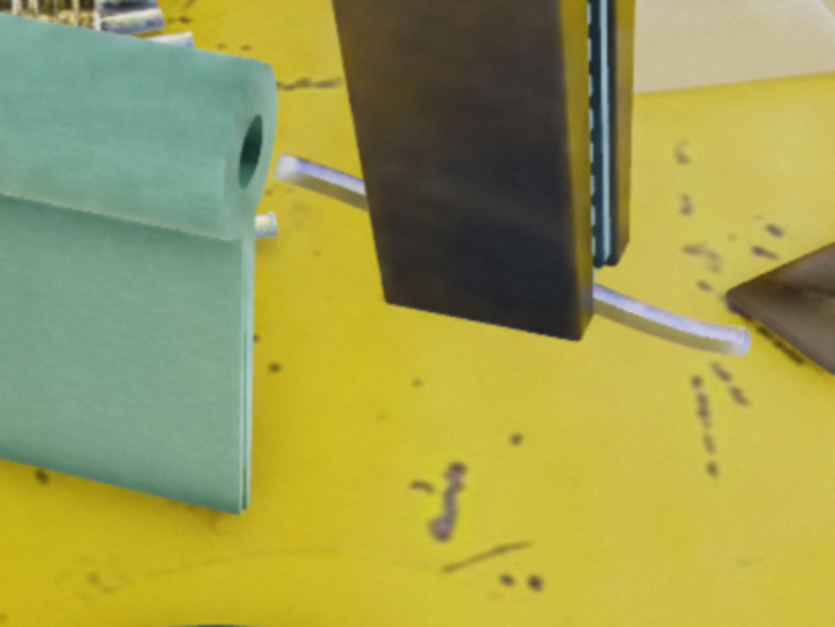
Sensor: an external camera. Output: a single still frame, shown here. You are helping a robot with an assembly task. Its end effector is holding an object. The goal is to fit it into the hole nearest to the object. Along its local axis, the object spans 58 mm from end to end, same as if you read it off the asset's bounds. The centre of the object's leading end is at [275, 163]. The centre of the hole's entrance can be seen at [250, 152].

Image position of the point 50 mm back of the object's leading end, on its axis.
[679, 329]
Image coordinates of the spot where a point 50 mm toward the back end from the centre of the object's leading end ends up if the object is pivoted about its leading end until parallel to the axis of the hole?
[706, 248]
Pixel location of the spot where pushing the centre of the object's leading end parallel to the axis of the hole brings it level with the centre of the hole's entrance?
[252, 159]
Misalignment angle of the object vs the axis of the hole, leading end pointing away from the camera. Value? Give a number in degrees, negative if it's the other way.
-4
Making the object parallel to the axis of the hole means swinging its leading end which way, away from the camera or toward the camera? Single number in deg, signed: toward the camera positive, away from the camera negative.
-4
